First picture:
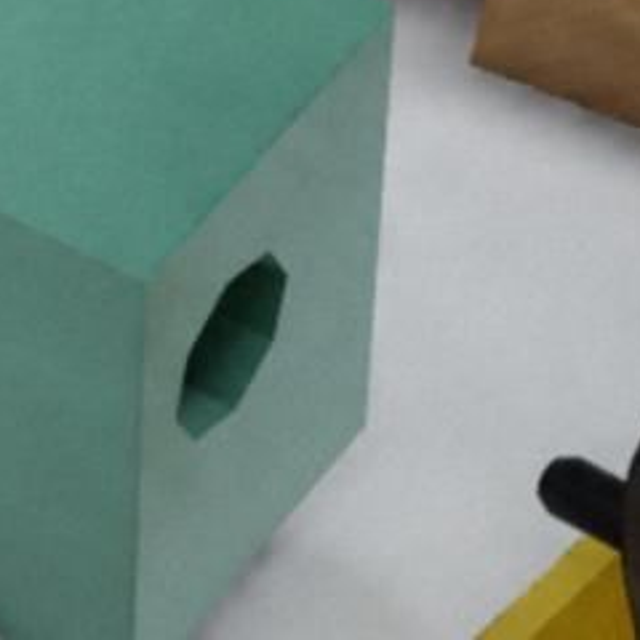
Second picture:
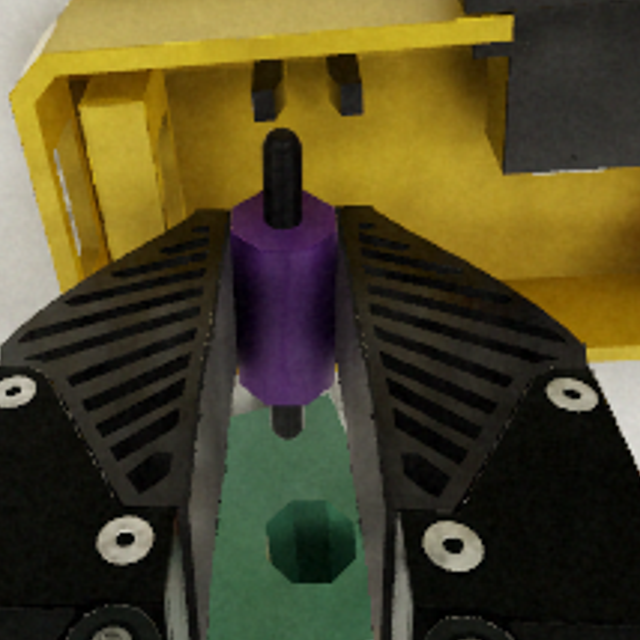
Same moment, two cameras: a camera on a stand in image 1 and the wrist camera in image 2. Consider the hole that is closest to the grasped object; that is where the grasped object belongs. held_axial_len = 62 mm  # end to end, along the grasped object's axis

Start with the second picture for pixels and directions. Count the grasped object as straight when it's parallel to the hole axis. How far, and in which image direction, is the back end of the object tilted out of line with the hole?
3° to the right

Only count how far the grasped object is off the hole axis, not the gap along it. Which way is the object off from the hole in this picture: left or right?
left

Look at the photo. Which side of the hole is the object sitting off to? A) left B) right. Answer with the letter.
A

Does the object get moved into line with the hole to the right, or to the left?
right
